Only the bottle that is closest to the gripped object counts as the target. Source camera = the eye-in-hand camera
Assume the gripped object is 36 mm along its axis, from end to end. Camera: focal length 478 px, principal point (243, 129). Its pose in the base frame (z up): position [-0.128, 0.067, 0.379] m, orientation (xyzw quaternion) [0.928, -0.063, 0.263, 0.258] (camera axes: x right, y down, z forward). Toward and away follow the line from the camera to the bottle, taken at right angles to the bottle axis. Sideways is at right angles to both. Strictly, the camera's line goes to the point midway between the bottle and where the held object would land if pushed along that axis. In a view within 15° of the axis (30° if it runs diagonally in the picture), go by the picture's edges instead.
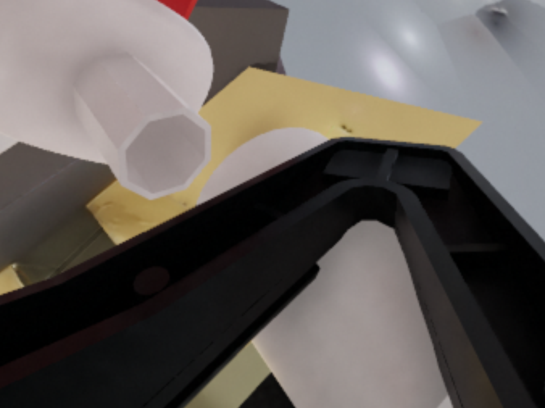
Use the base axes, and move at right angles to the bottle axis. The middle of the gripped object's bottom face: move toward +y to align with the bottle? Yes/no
No
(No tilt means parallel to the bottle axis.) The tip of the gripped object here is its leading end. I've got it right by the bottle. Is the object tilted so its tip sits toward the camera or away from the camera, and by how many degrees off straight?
Tip away from the camera, 7°
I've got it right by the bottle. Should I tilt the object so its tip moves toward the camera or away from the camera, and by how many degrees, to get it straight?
Tip toward the camera, 7°
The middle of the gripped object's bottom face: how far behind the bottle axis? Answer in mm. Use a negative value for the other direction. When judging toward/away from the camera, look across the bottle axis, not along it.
-4.0
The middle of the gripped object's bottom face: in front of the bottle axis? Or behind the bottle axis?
In front
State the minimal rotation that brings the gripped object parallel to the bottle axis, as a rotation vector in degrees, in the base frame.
[6, 4, 0]
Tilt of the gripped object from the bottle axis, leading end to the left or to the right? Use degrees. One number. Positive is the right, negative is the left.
0
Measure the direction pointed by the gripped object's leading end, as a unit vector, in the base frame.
[0.07, -0.11, -0.99]
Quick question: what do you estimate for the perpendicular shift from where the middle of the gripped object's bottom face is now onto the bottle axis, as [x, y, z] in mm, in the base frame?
[-3.7, -7.0, 0.0]
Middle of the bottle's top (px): (168, 155)
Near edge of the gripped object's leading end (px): (228, 155)
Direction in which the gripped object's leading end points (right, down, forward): [-0.46, -0.37, 0.81]
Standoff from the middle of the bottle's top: 30.8 mm
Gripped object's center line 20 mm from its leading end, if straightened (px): (373, 309)
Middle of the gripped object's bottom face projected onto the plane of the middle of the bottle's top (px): (183, 119)
